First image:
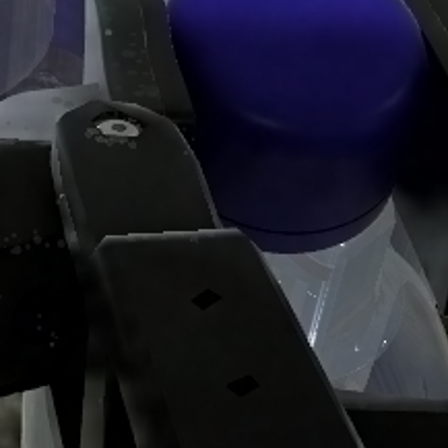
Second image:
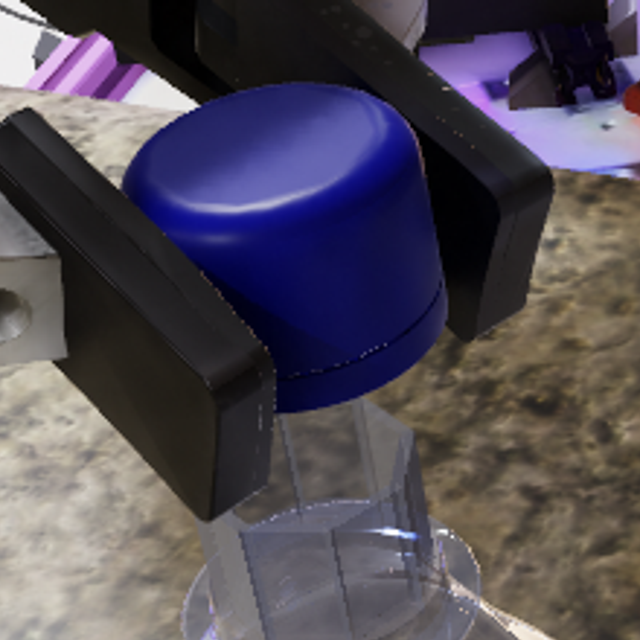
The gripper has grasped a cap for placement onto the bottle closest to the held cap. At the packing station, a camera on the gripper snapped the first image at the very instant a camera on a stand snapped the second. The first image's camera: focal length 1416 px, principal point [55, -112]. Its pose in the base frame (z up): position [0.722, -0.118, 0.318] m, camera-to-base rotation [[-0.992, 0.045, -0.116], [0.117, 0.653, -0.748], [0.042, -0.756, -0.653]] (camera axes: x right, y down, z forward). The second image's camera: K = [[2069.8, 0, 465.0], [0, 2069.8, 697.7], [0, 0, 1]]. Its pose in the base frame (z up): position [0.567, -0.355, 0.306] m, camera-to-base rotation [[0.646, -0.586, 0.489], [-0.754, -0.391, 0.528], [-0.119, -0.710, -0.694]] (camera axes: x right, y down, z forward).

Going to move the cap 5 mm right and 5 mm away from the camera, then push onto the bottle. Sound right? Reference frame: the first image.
Yes. It's already straight, so go ahead.
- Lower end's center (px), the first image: [268, 146]
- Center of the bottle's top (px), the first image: [301, 183]
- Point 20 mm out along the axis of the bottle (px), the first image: [328, 74]
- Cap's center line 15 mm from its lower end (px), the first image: [289, 61]
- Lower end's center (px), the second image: [305, 328]
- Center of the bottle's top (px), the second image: [301, 461]
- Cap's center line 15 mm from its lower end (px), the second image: [273, 197]
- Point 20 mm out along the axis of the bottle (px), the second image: [264, 296]
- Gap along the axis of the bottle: 11 mm
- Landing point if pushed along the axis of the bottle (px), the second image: [324, 419]
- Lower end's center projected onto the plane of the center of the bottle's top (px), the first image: [254, 206]
